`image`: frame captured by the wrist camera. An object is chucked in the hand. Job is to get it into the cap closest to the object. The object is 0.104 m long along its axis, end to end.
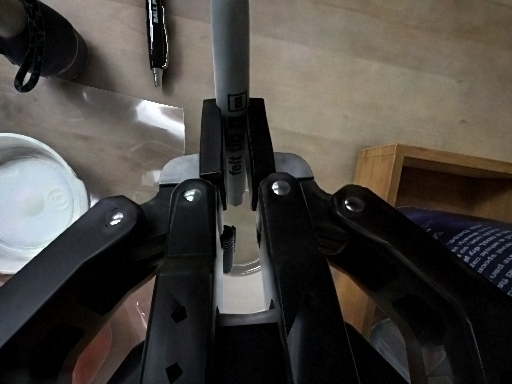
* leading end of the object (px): (235, 205)
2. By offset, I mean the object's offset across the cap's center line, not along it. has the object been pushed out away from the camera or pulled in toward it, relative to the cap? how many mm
pulled in toward the camera, 2 mm
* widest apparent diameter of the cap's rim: 17 px
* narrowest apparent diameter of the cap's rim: 14 px
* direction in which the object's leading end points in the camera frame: [-0.04, 0.58, 0.81]
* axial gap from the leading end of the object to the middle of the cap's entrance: 28 mm
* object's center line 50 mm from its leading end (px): (234, 139)
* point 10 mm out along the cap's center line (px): (223, 223)
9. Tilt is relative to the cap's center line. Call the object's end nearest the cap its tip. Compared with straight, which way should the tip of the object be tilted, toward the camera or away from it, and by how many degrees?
Toward the camera, 6.6°
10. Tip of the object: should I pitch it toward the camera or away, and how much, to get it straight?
Toward, 6.6°
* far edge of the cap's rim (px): (224, 225)
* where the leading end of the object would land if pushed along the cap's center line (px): (236, 234)
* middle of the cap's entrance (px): (224, 232)
